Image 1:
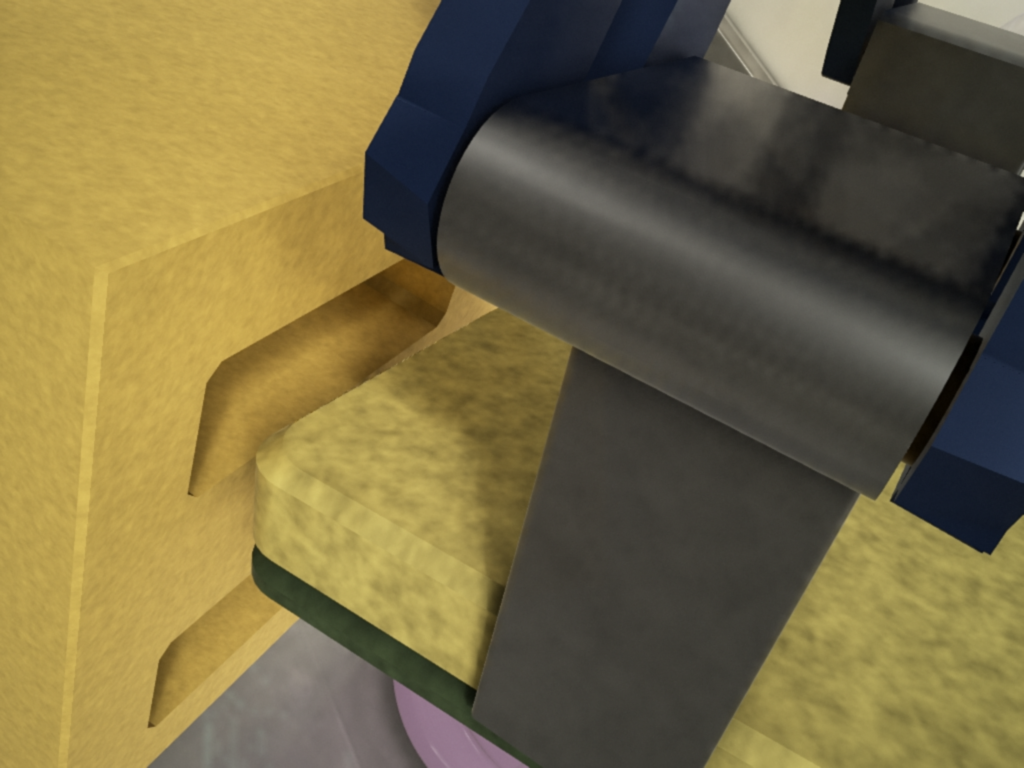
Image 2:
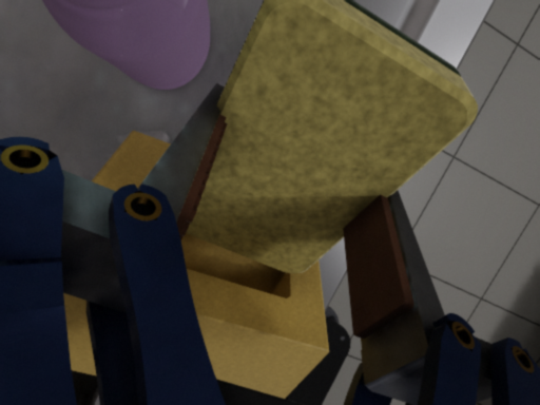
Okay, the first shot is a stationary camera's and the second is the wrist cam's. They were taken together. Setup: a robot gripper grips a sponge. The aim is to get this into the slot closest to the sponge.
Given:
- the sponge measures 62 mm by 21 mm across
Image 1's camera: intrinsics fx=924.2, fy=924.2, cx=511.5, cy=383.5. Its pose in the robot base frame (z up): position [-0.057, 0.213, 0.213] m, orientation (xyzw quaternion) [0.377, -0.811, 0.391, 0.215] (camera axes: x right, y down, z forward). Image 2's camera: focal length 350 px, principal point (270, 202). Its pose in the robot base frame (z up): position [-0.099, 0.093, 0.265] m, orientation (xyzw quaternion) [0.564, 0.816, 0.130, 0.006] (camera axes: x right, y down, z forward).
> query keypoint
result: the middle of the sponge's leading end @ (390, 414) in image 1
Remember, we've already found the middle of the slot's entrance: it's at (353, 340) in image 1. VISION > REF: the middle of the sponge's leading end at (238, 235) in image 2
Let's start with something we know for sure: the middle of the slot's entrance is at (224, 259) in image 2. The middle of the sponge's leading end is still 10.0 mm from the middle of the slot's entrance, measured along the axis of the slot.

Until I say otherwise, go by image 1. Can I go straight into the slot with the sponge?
Not yet. Swing the sponge's tail end 5° down in the image and 10° away from the camera, pivoting on its leading end. Move the sponge 6.2 mm up in the image and 2.1 mm towards the camera. Then push it straight in.
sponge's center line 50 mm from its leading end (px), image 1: (710, 580)
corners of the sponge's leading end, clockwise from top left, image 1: (247, 438), (504, 295), (485, 398), (242, 568)
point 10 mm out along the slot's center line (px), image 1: (409, 375)
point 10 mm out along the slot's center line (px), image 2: (231, 243)
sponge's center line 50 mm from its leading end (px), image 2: (296, 157)
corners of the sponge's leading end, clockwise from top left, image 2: (183, 193), (296, 241), (293, 277), (168, 228)
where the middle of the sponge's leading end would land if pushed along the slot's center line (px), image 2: (230, 251)
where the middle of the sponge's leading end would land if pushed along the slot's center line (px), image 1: (334, 379)

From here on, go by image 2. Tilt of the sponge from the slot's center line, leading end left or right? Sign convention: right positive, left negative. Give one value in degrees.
-7

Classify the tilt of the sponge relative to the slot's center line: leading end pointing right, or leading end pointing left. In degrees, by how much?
left, 7°
